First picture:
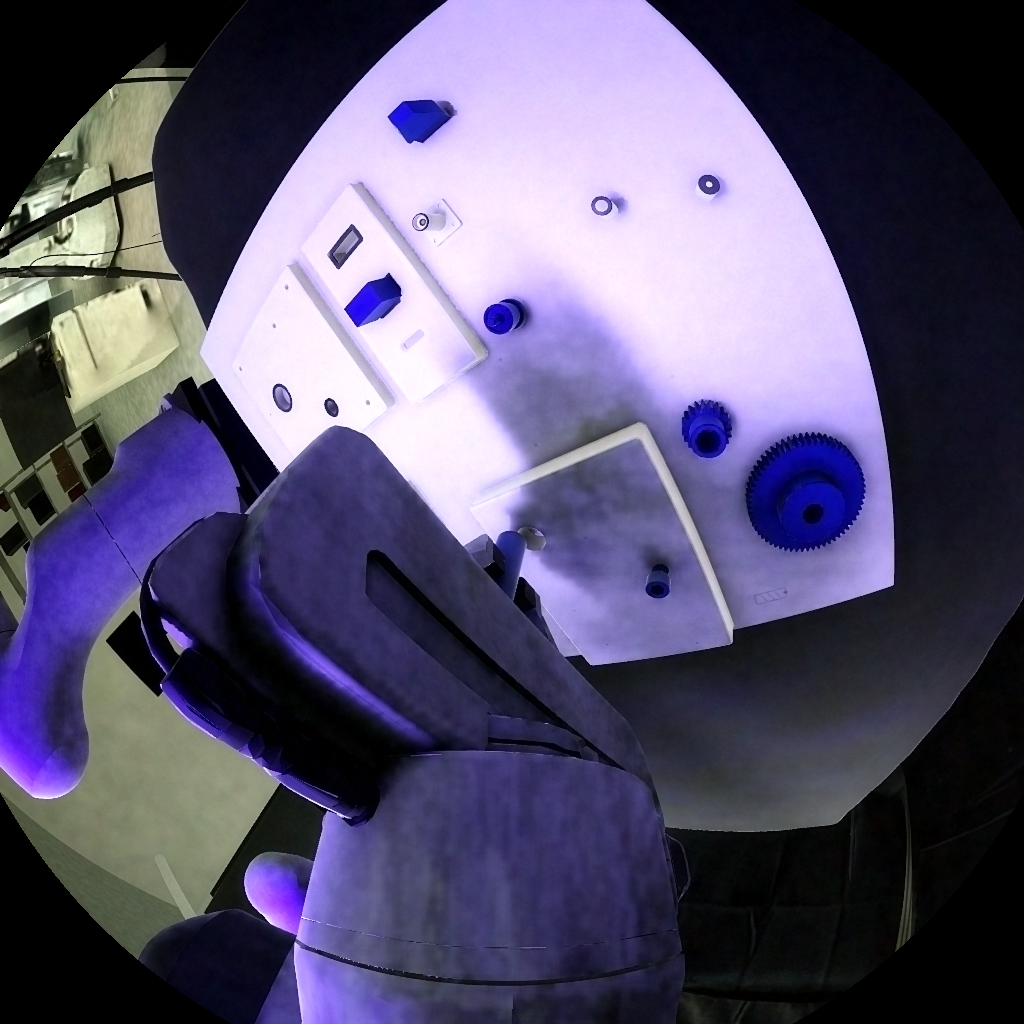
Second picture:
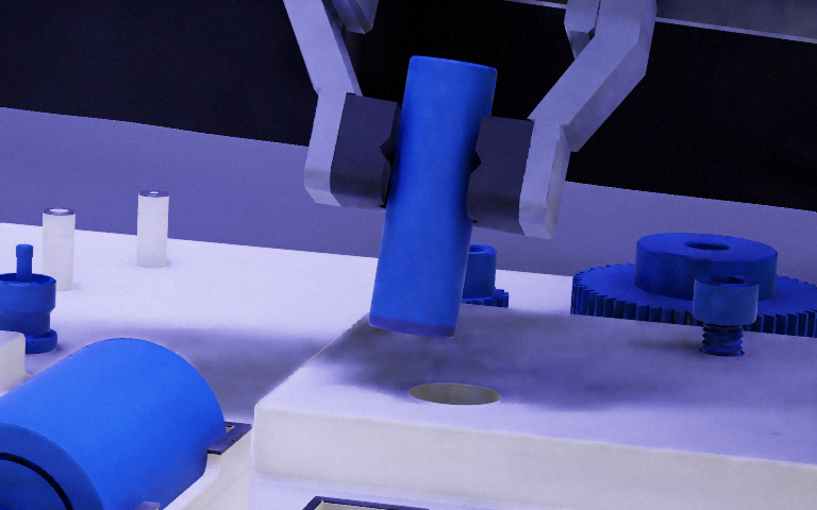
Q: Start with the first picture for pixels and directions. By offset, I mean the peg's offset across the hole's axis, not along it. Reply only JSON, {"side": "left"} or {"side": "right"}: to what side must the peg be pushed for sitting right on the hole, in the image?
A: {"side": "right"}
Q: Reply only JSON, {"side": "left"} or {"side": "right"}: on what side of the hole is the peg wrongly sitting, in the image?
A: {"side": "left"}
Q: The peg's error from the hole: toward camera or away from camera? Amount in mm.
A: Toward camera, 2 mm.
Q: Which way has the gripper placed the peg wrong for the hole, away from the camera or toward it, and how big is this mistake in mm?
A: Toward the camera, 2 mm.
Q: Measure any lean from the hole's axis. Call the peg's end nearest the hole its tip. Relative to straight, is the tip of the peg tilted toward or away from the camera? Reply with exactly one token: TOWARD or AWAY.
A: AWAY
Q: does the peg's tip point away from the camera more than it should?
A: yes
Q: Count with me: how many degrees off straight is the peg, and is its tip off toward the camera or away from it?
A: 6.2 degrees, away from the camera.
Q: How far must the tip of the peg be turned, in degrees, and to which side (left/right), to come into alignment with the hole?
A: 8.5 degrees, right
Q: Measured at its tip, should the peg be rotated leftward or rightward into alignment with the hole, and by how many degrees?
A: Rightward, 8.5°
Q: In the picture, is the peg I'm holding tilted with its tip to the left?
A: Yes
